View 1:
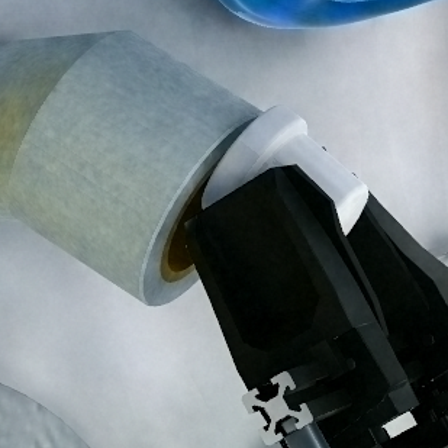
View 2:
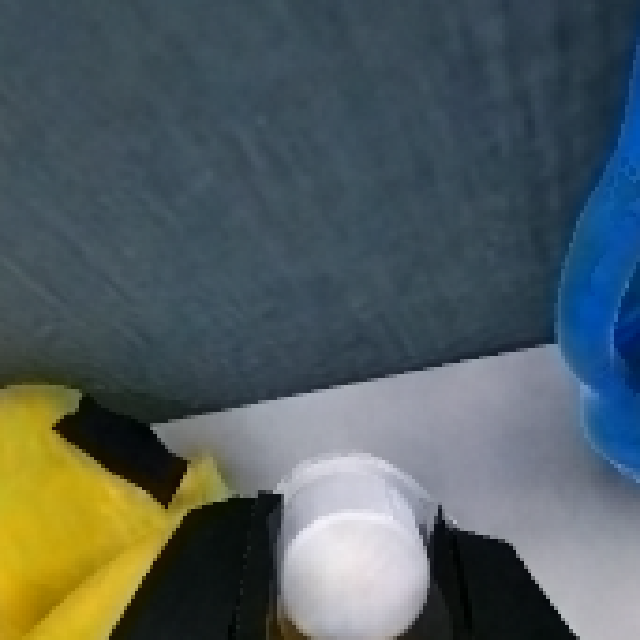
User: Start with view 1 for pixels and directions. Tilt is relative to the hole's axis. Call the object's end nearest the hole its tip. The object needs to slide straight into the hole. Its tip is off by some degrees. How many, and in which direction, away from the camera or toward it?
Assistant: 3 degrees, toward the camera.

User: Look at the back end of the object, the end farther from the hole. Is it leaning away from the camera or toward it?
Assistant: Away

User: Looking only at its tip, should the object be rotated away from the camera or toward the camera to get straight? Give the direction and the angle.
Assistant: Away from the camera, 3°

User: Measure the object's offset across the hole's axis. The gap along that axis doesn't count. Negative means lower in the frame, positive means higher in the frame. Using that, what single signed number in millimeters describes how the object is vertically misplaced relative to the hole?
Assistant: +12.3 mm

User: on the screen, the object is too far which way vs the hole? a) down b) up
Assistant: b

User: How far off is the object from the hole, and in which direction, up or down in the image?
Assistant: 12.3 mm up

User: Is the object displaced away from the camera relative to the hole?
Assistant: No

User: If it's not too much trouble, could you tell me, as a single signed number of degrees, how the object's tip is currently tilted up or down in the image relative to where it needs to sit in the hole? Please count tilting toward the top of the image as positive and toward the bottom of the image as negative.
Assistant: +5°
